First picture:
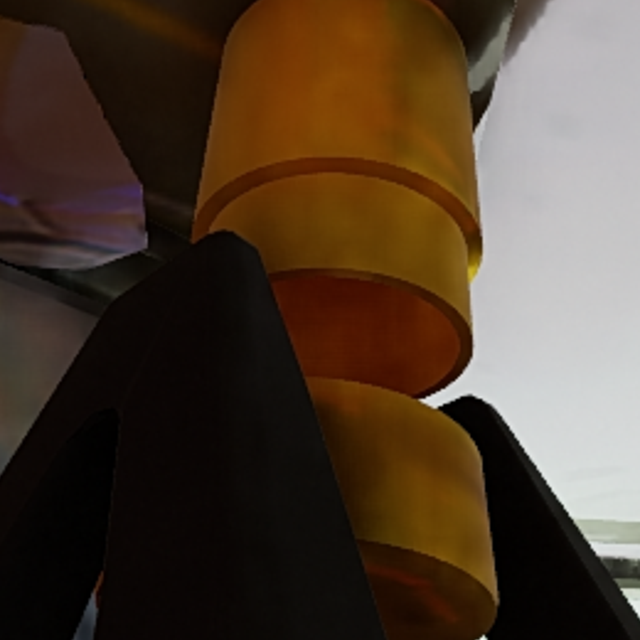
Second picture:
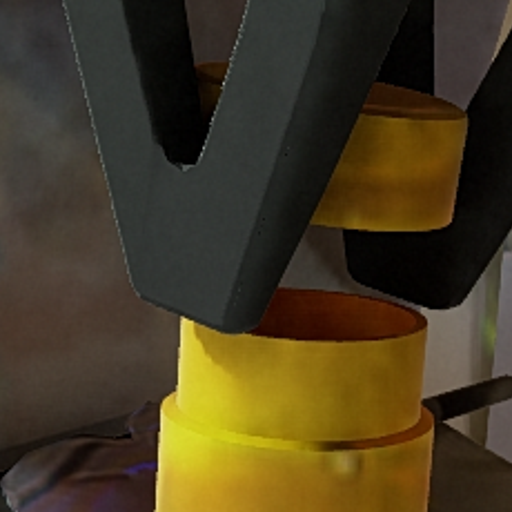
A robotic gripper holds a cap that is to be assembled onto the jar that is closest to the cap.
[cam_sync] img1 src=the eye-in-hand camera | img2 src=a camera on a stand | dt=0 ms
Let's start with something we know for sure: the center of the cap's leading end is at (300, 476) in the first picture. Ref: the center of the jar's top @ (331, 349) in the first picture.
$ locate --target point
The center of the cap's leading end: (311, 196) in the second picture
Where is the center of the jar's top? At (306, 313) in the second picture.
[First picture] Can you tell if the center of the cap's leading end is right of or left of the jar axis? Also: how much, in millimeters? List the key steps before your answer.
Leading end at (300, 476), jar at (331, 349)
Gap along the axis ≈ 11.5 mm
Pushed straight on, it lands at (308, 349)
Its miss has a component of 23.5 px left
Scale that way ≈ 11.44 px/mm
Offset = 23.5 / 11.44 = 2.1 mm
Answer: 2.1 mm left
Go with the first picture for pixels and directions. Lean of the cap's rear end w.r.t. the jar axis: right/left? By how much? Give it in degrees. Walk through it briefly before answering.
Leading end at (300, 476)
10 mm back along its center line: (296, 606)
If it were straight, that would be at (291, 609)
The difference has a component of 4.4 px right
At about 13.93 px/mm, that's 4.4 / 13.93 = 0.3 mm
Its rear end leans asin(0.3 / 10) = 2° that way, so its leading end points left
Answer: 2° right
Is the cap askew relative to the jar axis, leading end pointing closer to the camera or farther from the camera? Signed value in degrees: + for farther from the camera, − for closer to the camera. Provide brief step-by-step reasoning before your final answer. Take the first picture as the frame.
Leading end at (300, 476)
10 mm back along its center line: (296, 606)
If it were straight, that would be at (291, 609)
The difference has a component of 3.2 px closer to the camera
At about 3.79 px/mm, that's 3.2 / 3.79 = 0.8 mm
Its rear end leans asin(0.8 / 10) = 5° that way, so its leading end points farther from the camera
Answer: 5
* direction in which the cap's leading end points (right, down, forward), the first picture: [0.02, -0.73, 0.68]
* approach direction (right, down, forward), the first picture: [0.05, -0.78, 0.62]
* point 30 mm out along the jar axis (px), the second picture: (327, 13)
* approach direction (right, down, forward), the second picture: [-0.09, 0.98, 0.15]
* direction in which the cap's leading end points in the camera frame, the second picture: [-0.17, 0.97, 0.17]
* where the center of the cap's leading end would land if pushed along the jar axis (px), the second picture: (303, 308)
